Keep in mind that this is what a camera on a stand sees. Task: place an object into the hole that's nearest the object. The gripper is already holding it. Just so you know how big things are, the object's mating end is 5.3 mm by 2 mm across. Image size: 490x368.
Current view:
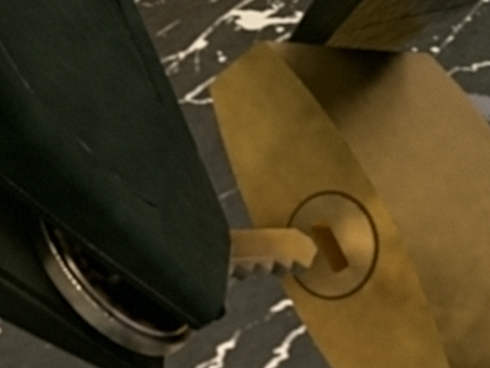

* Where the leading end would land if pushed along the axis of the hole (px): (325, 245)
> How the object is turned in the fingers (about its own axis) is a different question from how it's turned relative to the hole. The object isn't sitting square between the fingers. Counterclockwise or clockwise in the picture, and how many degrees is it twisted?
Counterclockwise, 10°
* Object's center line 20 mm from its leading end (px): (198, 253)
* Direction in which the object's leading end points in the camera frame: [0.60, -0.15, 0.79]
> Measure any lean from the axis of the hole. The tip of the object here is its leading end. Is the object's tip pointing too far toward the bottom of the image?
Yes
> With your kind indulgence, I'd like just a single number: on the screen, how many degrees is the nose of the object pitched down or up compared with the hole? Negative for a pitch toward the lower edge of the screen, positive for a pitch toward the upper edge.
-3°
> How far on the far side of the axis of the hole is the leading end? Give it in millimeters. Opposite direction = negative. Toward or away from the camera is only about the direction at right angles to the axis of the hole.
0.6
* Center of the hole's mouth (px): (329, 245)
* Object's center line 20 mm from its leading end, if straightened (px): (201, 262)
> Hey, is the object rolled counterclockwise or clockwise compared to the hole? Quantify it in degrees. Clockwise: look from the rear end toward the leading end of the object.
8 degrees counterclockwise
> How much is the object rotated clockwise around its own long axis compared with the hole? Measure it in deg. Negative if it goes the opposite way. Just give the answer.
-8
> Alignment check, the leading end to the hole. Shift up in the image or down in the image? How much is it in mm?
0.1 mm down
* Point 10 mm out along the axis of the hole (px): (280, 252)
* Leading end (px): (308, 247)
